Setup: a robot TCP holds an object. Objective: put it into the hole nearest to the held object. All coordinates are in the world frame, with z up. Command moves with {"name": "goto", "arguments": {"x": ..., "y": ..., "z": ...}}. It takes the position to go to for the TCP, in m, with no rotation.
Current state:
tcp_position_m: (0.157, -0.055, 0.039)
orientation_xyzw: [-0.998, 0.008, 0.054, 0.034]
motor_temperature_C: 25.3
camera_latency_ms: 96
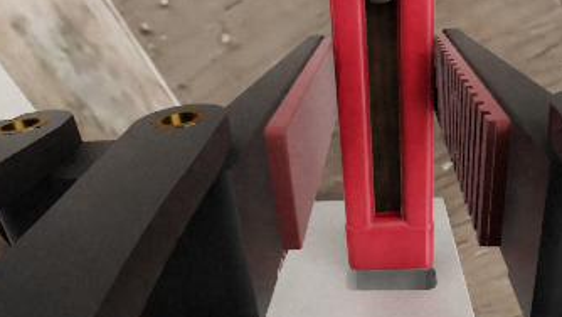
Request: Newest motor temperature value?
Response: 25.3 C

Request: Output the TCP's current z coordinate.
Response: 0.039 m
